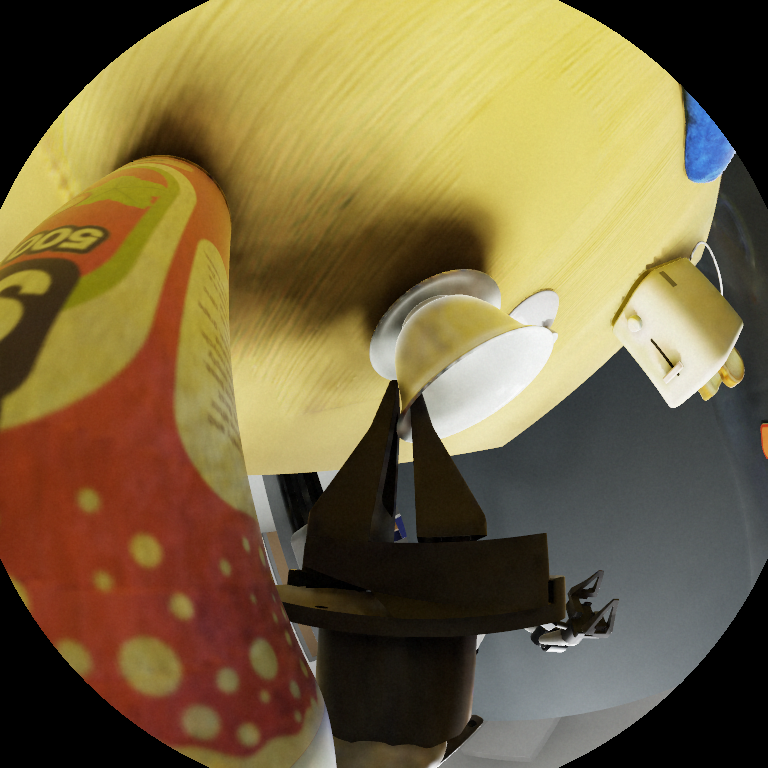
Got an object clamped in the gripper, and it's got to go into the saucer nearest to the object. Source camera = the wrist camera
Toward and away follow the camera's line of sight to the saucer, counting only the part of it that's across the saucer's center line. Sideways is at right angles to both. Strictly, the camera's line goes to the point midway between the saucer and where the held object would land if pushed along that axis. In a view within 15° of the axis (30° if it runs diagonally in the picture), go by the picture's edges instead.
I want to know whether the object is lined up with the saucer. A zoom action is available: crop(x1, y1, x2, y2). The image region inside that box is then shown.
crop(250, 190, 510, 450)
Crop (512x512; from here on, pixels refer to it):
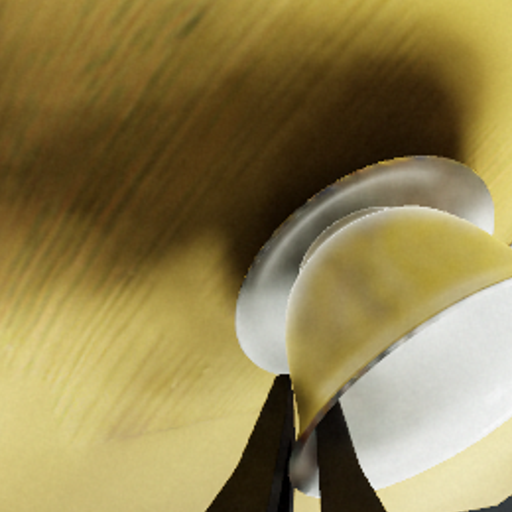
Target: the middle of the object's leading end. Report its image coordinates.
(356, 256)
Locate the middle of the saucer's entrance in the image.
(376, 282)
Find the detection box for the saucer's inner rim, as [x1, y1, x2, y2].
[248, 168, 487, 371]
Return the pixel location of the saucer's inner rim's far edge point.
(412, 334)
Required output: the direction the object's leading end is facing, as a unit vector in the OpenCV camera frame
[-0.38, -0.78, 0.50]
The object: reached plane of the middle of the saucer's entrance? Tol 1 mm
yes
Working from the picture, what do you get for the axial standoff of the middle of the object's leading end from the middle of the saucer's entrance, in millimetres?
0.5 mm
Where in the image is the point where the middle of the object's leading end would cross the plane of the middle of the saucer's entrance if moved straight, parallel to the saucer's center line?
(355, 255)
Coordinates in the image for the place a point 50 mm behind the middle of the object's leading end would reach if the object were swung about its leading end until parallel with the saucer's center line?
(451, 394)
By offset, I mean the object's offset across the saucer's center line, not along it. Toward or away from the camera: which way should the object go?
Away from the camera
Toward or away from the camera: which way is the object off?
Toward the camera
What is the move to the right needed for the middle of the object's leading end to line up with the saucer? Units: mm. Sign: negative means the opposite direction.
+0.3
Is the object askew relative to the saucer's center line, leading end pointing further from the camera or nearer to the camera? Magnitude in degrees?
nearer, 1°
